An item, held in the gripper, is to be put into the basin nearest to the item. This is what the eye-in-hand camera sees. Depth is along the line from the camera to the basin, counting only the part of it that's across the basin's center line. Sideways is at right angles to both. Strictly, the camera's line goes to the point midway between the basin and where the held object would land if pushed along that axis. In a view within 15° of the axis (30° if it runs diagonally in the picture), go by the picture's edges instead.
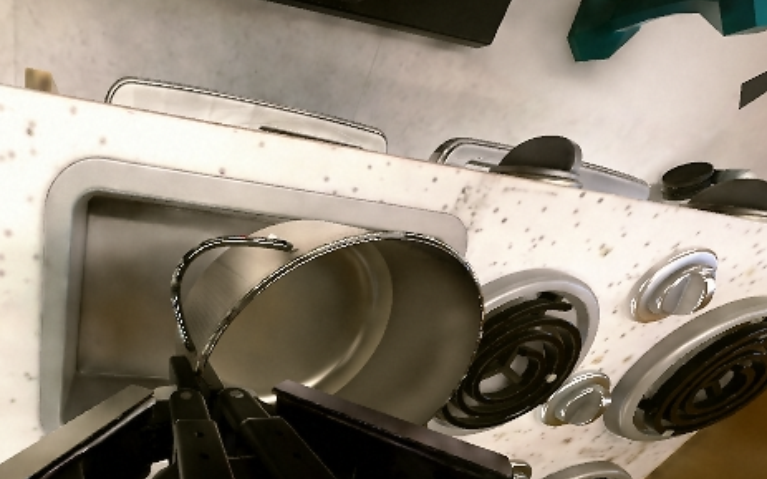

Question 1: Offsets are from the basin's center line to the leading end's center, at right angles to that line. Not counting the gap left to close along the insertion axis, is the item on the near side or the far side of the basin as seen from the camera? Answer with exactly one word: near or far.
near

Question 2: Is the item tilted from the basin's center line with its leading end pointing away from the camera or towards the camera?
towards

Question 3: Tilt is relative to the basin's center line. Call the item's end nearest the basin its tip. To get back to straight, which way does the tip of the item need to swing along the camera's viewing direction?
Away from the camera
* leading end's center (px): (271, 324)
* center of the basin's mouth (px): (240, 346)
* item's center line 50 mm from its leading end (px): (319, 370)
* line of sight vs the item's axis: 37°
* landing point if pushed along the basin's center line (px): (257, 311)
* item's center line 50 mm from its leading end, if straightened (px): (319, 368)
